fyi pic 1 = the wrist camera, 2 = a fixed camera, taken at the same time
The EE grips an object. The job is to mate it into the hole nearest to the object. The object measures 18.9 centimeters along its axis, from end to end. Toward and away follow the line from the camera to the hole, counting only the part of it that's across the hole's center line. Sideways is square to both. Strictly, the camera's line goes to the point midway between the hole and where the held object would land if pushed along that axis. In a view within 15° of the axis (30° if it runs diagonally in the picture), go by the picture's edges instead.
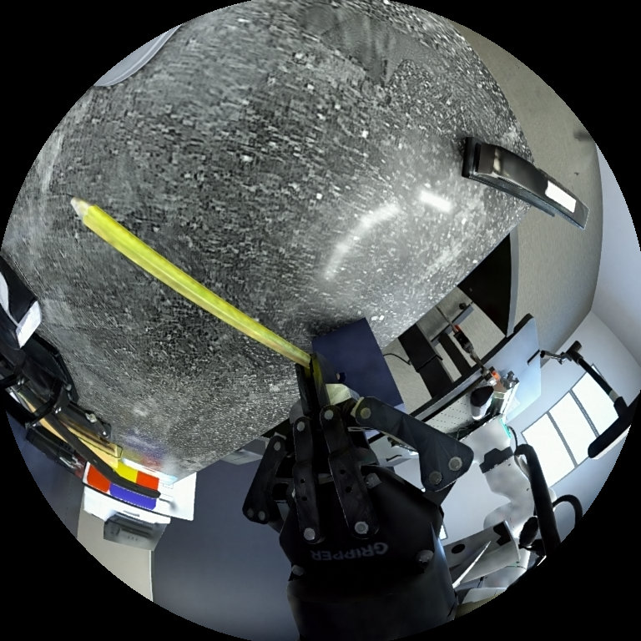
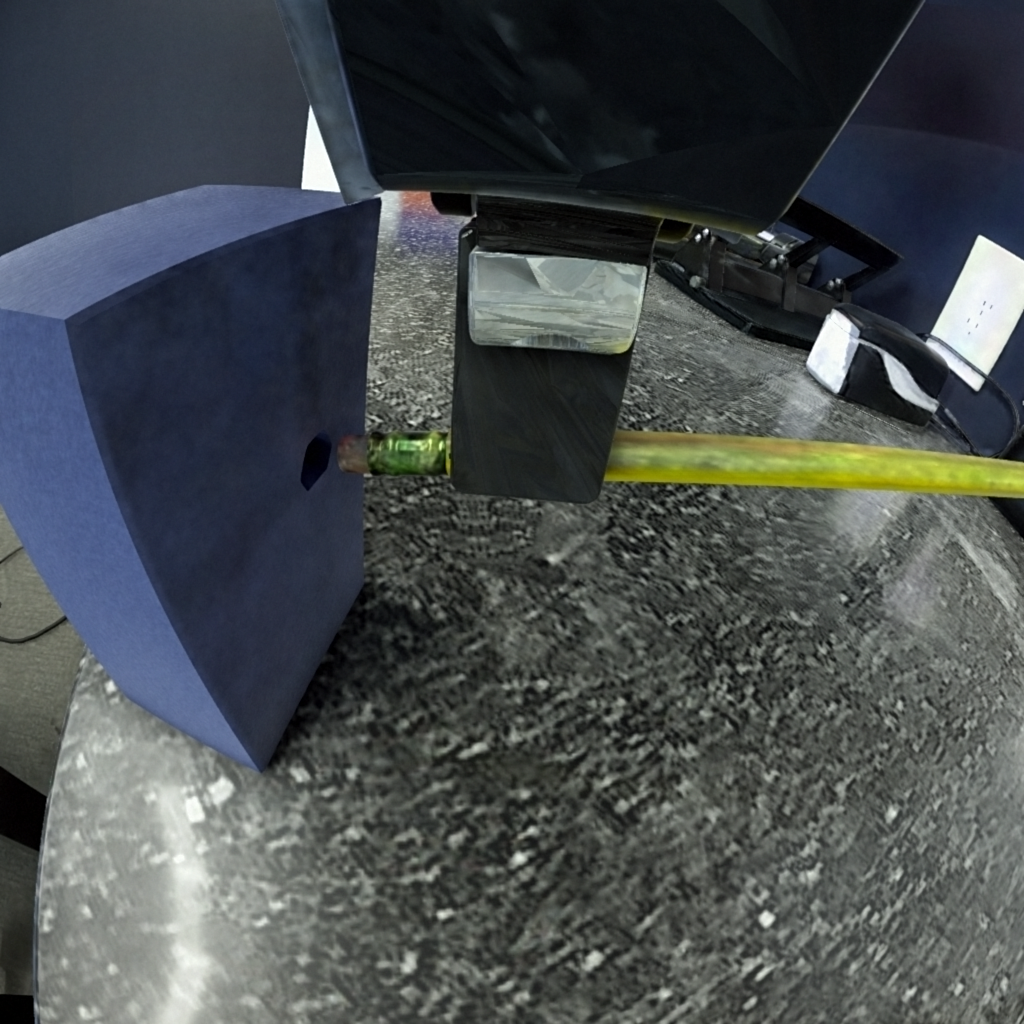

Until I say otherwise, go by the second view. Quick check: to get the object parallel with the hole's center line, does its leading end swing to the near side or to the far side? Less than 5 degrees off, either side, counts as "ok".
ok
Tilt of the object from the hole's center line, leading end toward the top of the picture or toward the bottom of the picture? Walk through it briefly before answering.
Leading end at (342, 454)
50 mm back along its center line: (655, 457)
If it were straight, that would be at (641, 546)
The difference has a component of 88.8 px toward the top of the picture
At about 6.38 px/mm, that's 88.8 / 6.38 = 13.9 mm
Its back end leans asin(13.9 / 50) = 16° that way, so its leading end points toward the bottom of the picture
Answer: Down
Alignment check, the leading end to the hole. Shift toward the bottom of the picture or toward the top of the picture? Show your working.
Leading end at (342, 454), hole at (316, 461)
Gap along the axis ≈ 4.1 mm
Pushed straight in, it lands at (321, 447)
Its miss has a component of 14.7 px toward the top of the picture
Scale that way ≈ 6.06 px/mm
Offset = 14.7 / 6.06 = 2.4 mm
Answer: Down
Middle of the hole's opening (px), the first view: (339, 377)
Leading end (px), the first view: (336, 377)
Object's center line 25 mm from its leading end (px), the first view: (319, 367)
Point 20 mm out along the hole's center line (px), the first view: (330, 363)
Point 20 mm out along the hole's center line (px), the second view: (428, 496)
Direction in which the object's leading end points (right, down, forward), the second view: [-1.00, -0.02, 0.05]
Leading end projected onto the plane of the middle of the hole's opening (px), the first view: (338, 379)
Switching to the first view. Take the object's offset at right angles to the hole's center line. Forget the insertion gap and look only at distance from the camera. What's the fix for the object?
Move it away from the camera.
